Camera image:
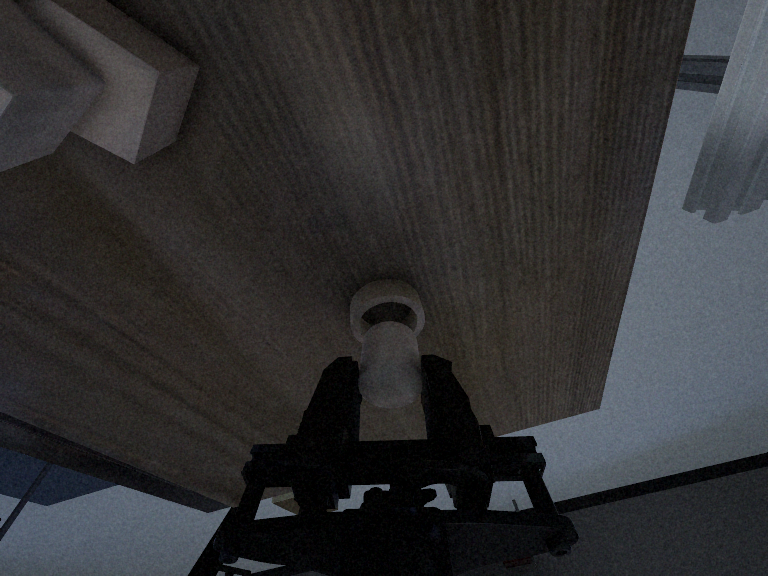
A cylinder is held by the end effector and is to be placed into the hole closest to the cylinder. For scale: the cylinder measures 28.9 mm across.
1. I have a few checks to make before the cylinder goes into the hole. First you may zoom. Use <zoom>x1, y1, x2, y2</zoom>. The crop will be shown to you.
<zoom>320, 280, 470, 430</zoom>
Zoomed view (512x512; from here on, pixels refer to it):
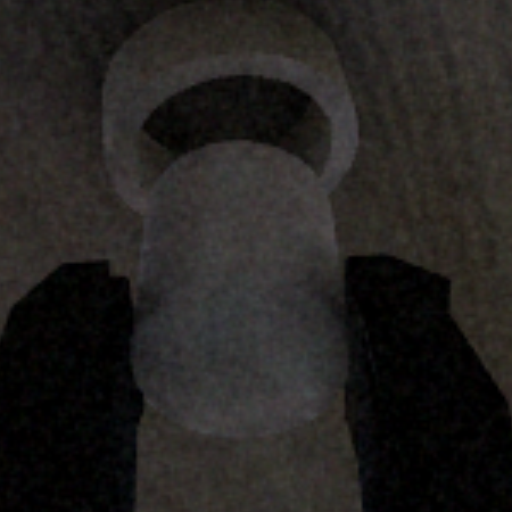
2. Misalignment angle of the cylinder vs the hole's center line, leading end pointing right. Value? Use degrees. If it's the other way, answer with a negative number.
5
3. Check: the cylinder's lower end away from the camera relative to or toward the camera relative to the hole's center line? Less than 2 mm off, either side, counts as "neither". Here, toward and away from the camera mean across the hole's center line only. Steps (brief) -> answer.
Leading end at (238, 218), hole at (233, 152)
Gap along the axis ≈ 9.7 mm
Pushed straight in, it lands at (230, 172)
Its miss has a component of 19.4 px away from the camera
Scale that way ≈ 4.3 px/mm
Offset = 19.4 / 4.3 = 4.5 mm
Answer: Away
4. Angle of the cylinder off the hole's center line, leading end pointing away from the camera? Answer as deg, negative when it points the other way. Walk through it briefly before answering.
Leading end at (238, 218)
30 mm back along its center line: (240, 361)
If it were straight, that would be at (267, 391)
The difference has a component of 28.0 px toward the camera
At about 4.29 px/mm, that's 28.0 / 4.29 = 6.5 mm
Its tail end leans asin(6.5 / 30) = 13° that way, so its leading end points away from the camera
Answer: 13
